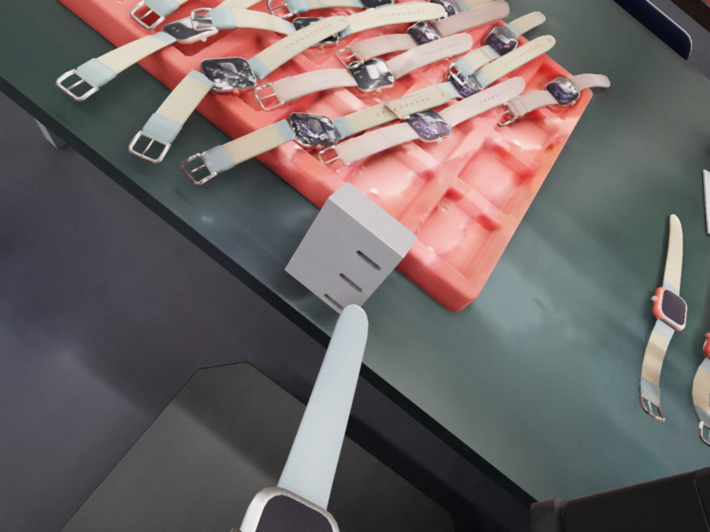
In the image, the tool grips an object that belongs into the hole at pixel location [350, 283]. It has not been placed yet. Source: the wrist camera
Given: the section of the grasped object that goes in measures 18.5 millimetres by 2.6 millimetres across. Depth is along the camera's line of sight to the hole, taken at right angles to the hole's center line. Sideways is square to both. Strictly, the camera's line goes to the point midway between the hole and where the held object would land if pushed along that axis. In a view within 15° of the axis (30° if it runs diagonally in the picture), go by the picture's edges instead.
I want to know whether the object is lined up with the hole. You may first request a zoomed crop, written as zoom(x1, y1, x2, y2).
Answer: zoom(290, 230, 420, 360)
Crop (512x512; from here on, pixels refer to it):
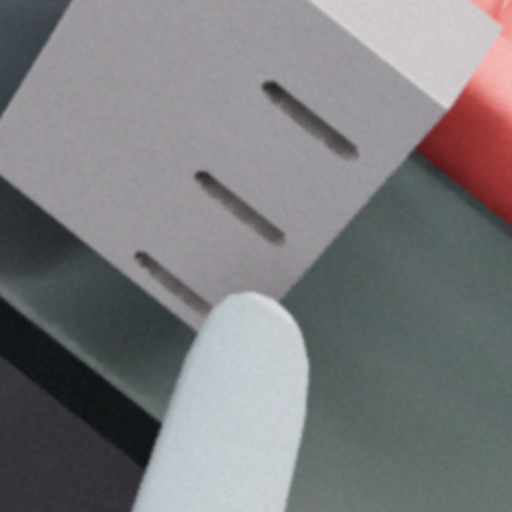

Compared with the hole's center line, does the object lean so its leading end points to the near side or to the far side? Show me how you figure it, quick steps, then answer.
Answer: Leading end at (268, 304)
30 mm back along its center line: (238, 413)
If it were straight, that would be at (190, 414)
The difference has a component of 24.7 px to the near side
At about 4.62 px/mm, that's 24.7 / 4.62 = 5.3 mm
Its back end leans asin(5.3 / 30) = 10° that way, so its leading end points to the far side
=> Far side

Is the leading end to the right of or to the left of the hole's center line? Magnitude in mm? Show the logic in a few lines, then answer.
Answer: Leading end at (268, 304), hole at (239, 208)
Gap along the axis ≈ 16.7 mm
Pushed straight in, it lands at (306, 250)
Its miss has a component of 78.8 px right
Scale that way ≈ 5.76 px/mm
Offset = 78.8 / 5.76 = 13.7 mm
=> 13.7 mm right

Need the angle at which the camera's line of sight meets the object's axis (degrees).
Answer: 34

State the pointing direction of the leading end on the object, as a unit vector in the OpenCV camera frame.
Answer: [0.16, -0.46, 0.88]
